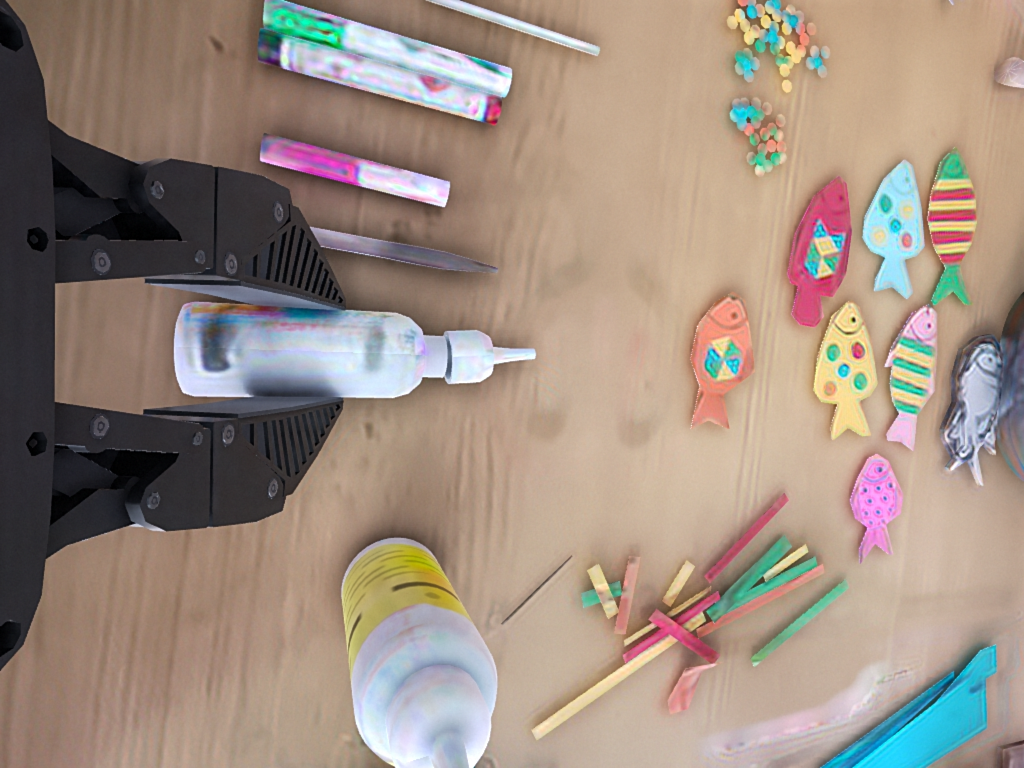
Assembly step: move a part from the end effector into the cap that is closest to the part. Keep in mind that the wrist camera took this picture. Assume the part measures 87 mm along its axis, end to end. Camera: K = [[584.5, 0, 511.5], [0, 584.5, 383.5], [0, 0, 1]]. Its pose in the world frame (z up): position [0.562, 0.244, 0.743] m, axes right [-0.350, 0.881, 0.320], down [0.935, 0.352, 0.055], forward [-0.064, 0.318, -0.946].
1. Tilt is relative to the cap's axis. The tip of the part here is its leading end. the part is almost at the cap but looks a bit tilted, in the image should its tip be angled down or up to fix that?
its tip should be angled up.
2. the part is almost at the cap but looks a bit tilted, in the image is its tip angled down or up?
its tip is angled down.
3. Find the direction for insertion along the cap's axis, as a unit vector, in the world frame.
[-0.40, 0.91, 0.00]
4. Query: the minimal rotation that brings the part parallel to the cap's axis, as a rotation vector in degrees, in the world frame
[1, 0, 4]
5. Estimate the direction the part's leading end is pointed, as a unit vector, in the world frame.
[-0.34, 0.94, -0.02]
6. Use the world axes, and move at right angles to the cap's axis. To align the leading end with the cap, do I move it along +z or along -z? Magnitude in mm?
0.1 mm +z
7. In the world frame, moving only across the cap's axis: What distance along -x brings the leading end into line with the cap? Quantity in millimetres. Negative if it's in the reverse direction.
-0.3
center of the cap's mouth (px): (447, 357)
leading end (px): (442, 356)
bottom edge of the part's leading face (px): (442, 377)
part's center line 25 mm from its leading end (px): (374, 354)
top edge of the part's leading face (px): (443, 336)
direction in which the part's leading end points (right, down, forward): [0.94, 0.01, 0.34]
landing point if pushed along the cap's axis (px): (447, 356)
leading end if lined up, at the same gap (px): (442, 357)
